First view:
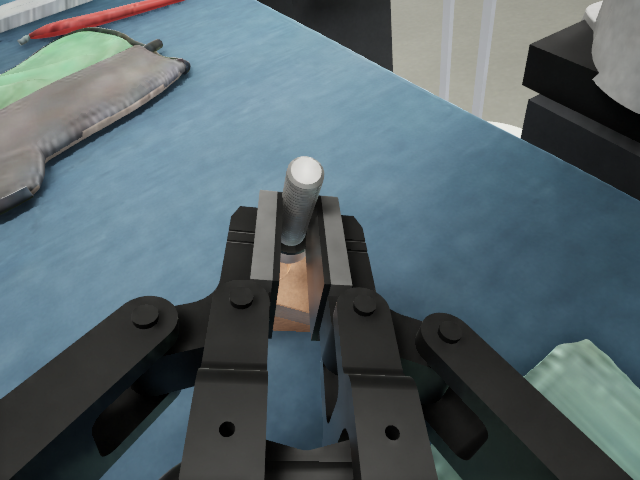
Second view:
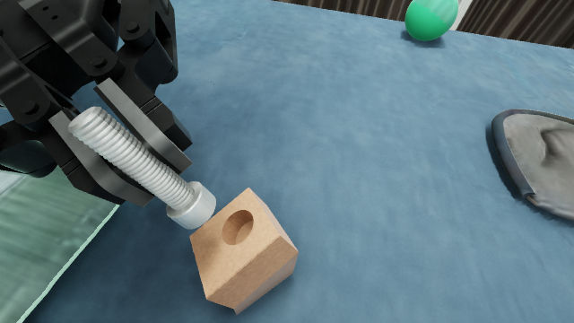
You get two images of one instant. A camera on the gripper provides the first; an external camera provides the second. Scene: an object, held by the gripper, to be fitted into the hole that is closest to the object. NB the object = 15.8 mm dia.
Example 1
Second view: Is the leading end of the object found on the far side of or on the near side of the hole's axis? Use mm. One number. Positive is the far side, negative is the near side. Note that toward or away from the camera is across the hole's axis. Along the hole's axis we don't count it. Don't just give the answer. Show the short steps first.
The second view: leading end at (200,211), hole at (237,226)
The first view: leading end at (287,243), hole at (270,260)
Let g be the gap along the axis, d the offset away from the second view's camera, and s the offset downward in the second view
s ≈ 3.8 mm
In the second view it looks 15.2 mm out along the axis: 0.7 g + 0.71 d - 0.02 s = 15.2
In the first view it looks 7.8 mm out along the axis: 0.34 g - 0.86 d + 0.38 s = 7.8
Solving: g = 20.9 mm, d = 0.9 mm
So: 0.9

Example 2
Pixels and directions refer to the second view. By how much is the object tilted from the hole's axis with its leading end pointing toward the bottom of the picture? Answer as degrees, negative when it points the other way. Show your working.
Leading end at (200,211)
30 mm back along its center line: (140,163)
If it were straight, that would be at (136,167)
The difference has a component of 5.6 px toward the top of the picture
At about 3.45 px/mm, that's 5.6 / 3.45 = 1.6 mm
Its rear end leans asin(1.6 / 30) = 3° that way, so its leading end points toward the bottom of the picture
So: 3

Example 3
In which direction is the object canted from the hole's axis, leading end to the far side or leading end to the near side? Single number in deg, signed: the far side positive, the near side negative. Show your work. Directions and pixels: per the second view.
If it were straight, the object would be seen about 53° from end-on
It's seen about 52° from end-on
Its rear end leans 53 - 52 = 1° to the near side, so its leading end points to the far side
So: 1
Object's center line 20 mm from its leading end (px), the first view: (293,219)
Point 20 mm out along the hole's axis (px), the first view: (276,242)
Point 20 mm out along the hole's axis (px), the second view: (209,205)
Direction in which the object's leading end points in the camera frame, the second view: [0.39, 0.64, 0.67]
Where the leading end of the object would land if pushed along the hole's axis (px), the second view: (231,233)
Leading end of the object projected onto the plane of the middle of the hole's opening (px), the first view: (279,262)
